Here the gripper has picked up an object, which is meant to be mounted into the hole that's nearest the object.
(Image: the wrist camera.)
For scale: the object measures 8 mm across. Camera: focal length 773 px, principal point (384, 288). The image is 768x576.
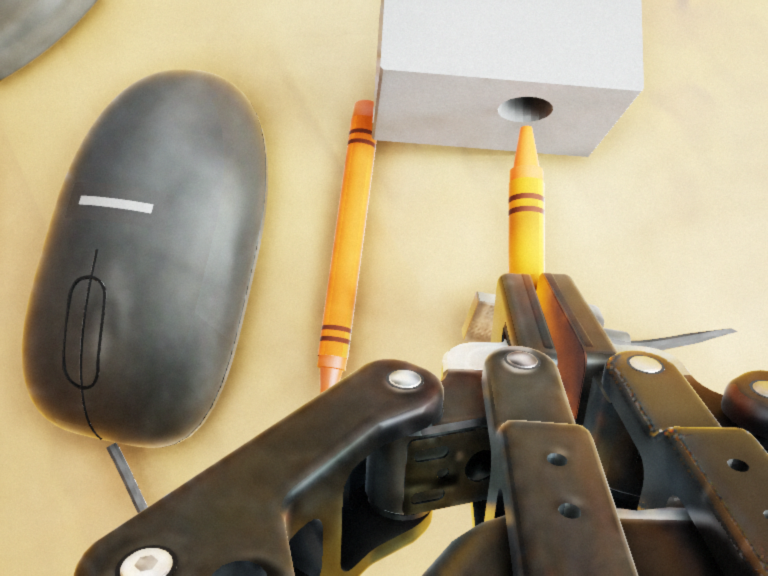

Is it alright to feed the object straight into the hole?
Yes. It's lined up and straight, so push it straight in.
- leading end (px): (526, 126)
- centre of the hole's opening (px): (525, 109)
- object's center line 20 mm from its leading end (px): (526, 208)
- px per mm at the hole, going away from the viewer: 2.0
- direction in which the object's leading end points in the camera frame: [0.04, -0.97, 0.23]
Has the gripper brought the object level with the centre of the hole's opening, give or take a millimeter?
no
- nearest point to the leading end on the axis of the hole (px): (524, 129)
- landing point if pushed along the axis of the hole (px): (526, 106)
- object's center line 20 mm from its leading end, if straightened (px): (525, 208)
